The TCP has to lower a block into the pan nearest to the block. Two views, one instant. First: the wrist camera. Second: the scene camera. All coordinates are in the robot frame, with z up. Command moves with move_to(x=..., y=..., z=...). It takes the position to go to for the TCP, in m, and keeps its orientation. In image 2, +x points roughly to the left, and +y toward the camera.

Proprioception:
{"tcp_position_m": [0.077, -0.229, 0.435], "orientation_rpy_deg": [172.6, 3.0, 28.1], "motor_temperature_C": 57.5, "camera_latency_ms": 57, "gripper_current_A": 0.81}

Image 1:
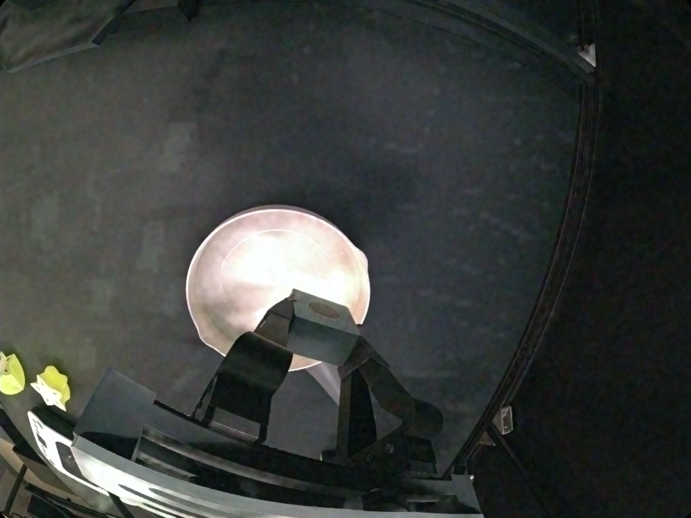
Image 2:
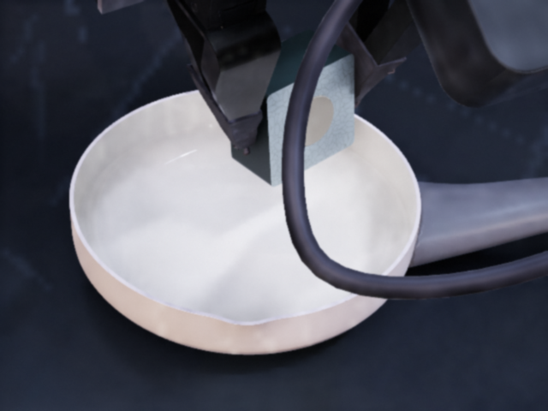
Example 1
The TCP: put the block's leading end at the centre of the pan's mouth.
move_to(x=0.094, y=-0.212, z=0.431)
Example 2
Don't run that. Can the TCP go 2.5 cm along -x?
move_to(x=0.052, y=-0.229, z=0.435)
